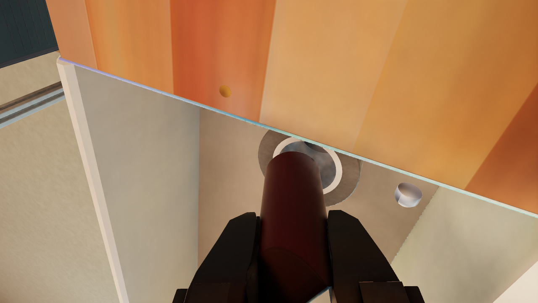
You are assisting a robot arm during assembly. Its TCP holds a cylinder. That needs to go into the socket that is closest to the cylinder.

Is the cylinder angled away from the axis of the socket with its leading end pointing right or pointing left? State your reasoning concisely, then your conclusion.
Leading end at [292, 174]
50 mm back along its center line: [293, 247]
If it were straight, that would be at [252, 251]
The difference has a component of 35.1 px right
At about 2.76 px/mm, that's 35.1 / 2.76 = 12.7 mm
Its tail end leans asin(12.7 / 50) = 15° that way, so its leading end points left
So: left

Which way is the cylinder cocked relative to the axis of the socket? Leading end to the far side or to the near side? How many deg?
12 degrees to the far side

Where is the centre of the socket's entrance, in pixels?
[306, 167]

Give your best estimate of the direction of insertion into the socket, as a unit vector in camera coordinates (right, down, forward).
[0.36, -0.52, 0.78]

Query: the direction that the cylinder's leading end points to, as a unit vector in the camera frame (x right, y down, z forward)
[0.05, -0.46, 0.89]

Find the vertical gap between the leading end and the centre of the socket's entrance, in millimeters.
7.9

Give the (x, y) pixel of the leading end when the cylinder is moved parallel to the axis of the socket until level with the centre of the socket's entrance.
[297, 165]
